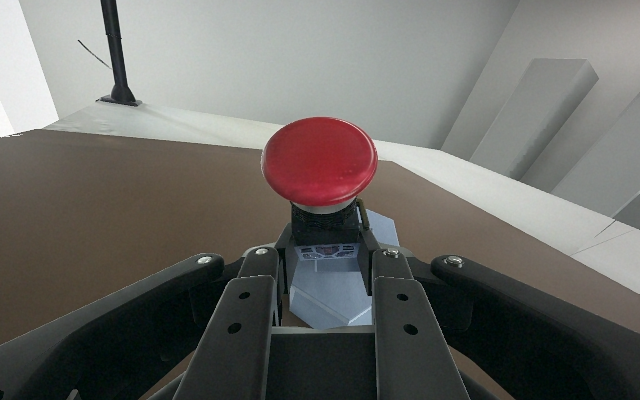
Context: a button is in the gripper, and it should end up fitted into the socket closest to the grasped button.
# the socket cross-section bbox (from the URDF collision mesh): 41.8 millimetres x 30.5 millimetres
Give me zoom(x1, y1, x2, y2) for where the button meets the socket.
zoom(240, 110, 430, 300)
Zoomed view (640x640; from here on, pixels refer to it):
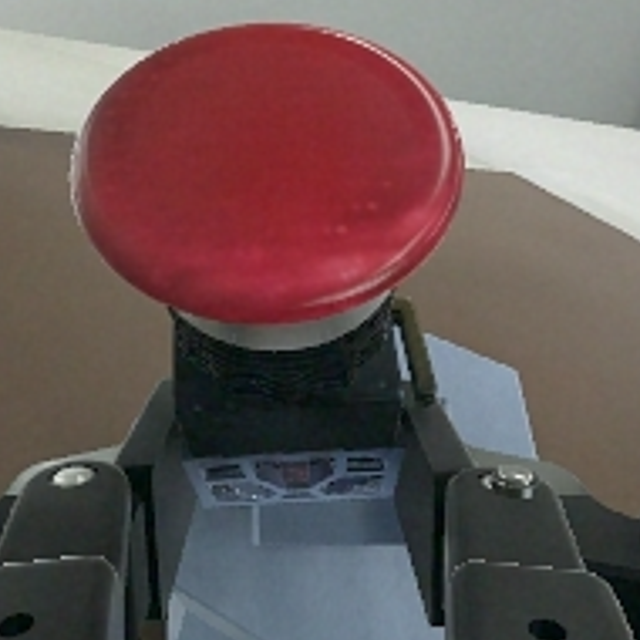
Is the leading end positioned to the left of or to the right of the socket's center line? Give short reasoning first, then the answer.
Leading end at (294, 446), socket at (352, 467)
Gap along the axis ≈ 8.2 mm
Pushed straight in, it lands at (296, 463)
Its miss has a component of 56.0 px to the left
Scale that way ≈ 5.02 px/mm
Offset = 56.0 / 5.02 = 11.2 mm
=> Left
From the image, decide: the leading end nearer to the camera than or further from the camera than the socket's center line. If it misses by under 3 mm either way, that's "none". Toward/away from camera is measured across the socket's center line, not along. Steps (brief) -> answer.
Leading end at (294, 446), socket at (352, 467)
Gap along the axis ≈ 8.2 mm
Pushed straight in, it lands at (296, 463)
Its miss has a component of 4.6 px further from the camera
Scale that way ≈ 4.78 px/mm
Offset = 4.6 / 4.78 = 1.0 mm
=> none
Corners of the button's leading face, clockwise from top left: (204, 399), (379, 387), (395, 498), (201, 510)
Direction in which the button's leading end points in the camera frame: [0.09, 0.56, 0.82]
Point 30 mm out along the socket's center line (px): (356, 396)
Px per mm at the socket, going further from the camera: 4.8
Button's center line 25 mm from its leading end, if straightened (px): (287, 383)
